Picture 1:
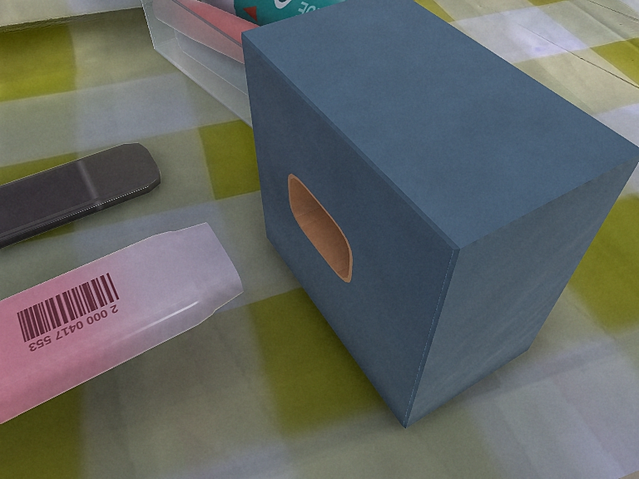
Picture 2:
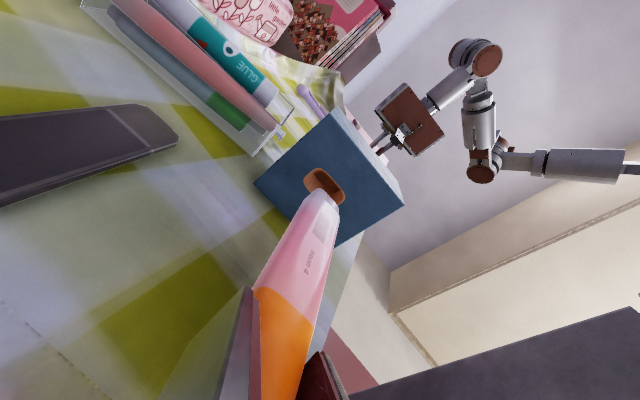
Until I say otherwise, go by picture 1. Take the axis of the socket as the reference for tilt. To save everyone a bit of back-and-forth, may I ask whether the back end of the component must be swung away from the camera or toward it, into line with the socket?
Toward
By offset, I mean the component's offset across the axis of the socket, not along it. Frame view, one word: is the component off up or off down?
up
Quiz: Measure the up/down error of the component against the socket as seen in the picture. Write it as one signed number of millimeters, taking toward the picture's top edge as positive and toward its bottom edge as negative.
+3.3 mm
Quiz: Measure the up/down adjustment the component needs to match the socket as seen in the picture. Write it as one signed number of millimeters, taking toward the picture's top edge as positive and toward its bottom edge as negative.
-3.3 mm
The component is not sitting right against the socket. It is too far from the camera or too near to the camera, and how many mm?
Too near to the camera, by 5.0 mm.
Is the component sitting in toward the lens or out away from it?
in
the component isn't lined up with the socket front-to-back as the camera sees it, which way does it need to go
back, away from the camera
